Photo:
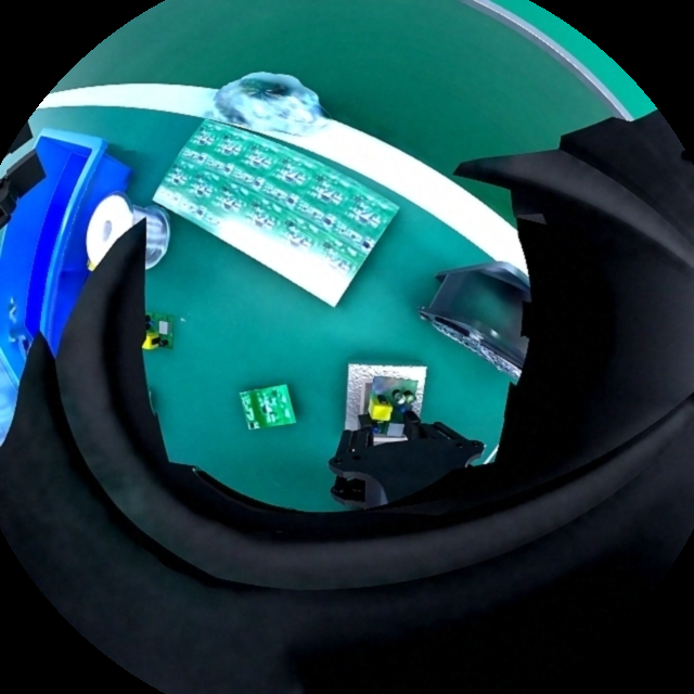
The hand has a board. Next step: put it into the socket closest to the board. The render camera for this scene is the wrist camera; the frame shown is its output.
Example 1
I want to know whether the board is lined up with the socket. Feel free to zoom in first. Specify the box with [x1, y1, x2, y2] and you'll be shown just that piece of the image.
[310, 330, 440, 460]
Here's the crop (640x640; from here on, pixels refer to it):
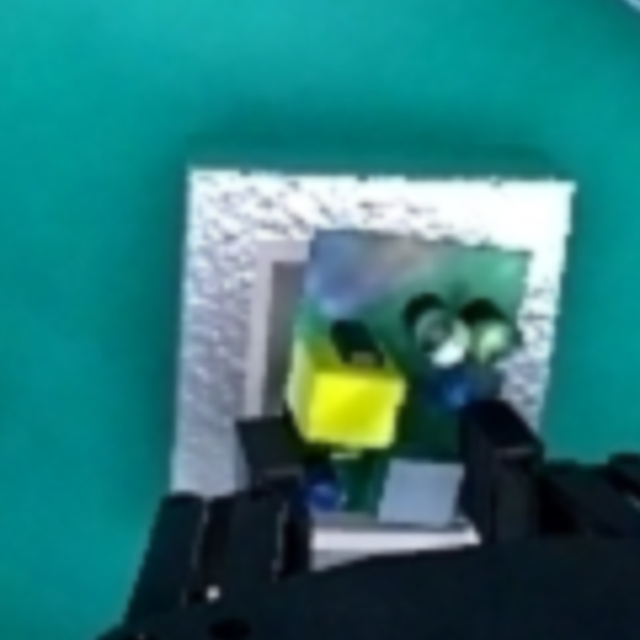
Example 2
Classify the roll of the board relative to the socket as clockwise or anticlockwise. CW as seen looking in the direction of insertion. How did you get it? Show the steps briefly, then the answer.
Across its leading end, its midline runs from (287, 369) to (499, 388)
Matched to the socket, that would run from (286, 380) to (501, 378)
So it's rolled about 6° clockwise
Answer: Clockwise
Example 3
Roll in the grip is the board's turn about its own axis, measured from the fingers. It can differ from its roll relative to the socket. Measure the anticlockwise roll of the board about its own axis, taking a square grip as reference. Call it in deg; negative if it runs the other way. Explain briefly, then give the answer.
Across its leading end, its midline runs from (287, 369) to (499, 388)
Square in the fingers, that would run from (286, 388) to (502, 371)
So it's rolled about 10° clockwise
Answer: -10
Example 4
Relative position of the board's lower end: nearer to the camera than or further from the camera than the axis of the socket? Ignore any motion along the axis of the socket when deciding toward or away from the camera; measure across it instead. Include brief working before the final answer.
Leading end at (396, 380), socket at (375, 404)
Gap along the axis ≈ 14.3 mm
Pushed straight in, it lands at (384, 346)
Its miss has a component of 53.3 px nearer to the camera
Scale that way ≈ 5.18 px/mm
Offset = 53.3 / 5.18 = 10.3 mm
Answer: Nearer
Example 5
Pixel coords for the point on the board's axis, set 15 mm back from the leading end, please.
(418, 416)
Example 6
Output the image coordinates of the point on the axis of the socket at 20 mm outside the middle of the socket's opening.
(390, 457)
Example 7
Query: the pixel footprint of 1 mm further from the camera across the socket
5.1
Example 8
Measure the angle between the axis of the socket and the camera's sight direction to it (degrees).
26 deg
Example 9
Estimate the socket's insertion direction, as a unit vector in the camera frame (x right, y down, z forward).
[0.01, -0.20, 0.98]
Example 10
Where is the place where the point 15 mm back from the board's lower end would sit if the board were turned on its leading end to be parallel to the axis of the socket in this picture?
(409, 420)
